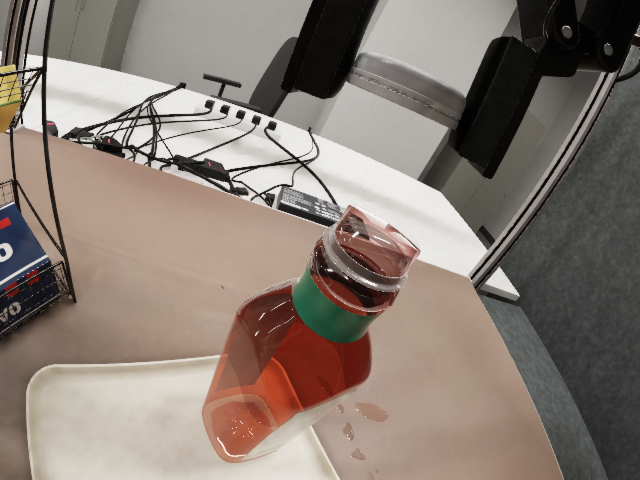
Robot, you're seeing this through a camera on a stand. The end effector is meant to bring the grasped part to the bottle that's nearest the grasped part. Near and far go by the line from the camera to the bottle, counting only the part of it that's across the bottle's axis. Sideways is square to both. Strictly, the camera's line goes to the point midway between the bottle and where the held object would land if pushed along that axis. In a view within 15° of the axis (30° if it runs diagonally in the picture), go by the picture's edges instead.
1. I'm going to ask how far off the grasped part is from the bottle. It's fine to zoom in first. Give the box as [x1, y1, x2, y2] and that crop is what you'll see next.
[120, 20, 480, 380]
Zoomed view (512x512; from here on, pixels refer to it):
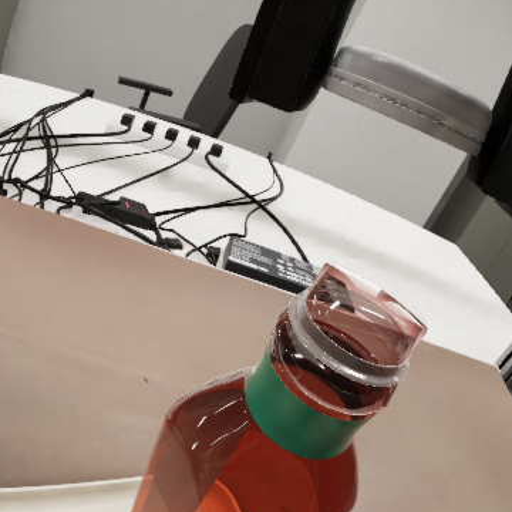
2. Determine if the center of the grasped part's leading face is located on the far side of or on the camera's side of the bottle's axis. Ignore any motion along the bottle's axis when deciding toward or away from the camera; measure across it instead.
Camera's side
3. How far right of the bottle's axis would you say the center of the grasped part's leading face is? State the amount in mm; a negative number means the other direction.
-18.1
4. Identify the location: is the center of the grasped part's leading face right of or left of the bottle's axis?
Left
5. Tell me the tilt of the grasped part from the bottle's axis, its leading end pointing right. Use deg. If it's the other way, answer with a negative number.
5
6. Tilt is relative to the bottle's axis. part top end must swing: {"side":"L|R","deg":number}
{"side":"R","deg":5}
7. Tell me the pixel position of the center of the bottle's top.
(376,296)
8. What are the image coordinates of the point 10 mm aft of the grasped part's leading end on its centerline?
(416,82)
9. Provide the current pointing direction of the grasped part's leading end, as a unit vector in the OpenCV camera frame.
[-0.33, 0.79, 0.52]
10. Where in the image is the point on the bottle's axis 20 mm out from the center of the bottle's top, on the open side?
(414,238)
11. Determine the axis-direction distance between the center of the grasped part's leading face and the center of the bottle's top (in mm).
45.7 mm
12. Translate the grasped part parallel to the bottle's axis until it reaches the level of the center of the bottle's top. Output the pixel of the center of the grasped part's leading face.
(315,270)
